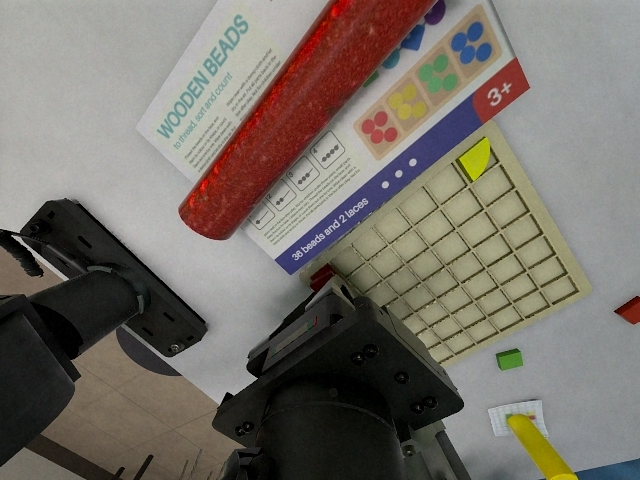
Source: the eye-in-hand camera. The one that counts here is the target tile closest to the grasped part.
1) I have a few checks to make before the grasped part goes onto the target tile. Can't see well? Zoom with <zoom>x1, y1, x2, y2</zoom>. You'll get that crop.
<zoom>270, 210, 370, 310</zoom>
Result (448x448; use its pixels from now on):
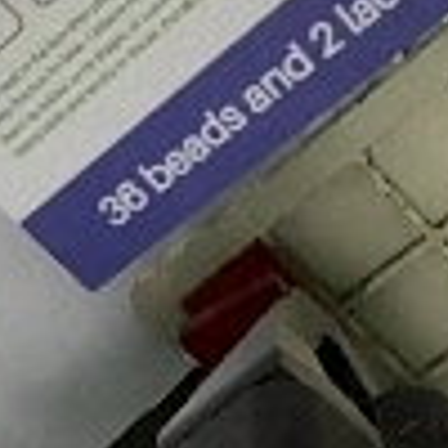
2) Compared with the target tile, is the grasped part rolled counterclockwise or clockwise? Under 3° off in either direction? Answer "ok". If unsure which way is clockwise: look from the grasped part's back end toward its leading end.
Clockwise
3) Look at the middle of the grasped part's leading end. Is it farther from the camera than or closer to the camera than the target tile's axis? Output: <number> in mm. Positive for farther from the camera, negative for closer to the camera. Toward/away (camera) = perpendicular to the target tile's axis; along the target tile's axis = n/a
-4.0
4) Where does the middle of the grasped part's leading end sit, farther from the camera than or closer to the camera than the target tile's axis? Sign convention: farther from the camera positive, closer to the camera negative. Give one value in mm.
-4.0
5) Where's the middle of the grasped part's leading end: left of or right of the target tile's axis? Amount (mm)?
Right, 1.0 mm
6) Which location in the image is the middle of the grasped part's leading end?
[259, 338]
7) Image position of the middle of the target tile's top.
[255, 311]
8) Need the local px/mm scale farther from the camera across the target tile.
3.7
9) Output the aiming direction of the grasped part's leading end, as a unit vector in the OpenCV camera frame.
[0.04, -0.36, 0.93]
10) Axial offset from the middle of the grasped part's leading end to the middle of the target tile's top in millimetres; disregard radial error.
17.5 mm
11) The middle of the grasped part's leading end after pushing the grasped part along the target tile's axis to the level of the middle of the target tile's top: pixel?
[259, 296]
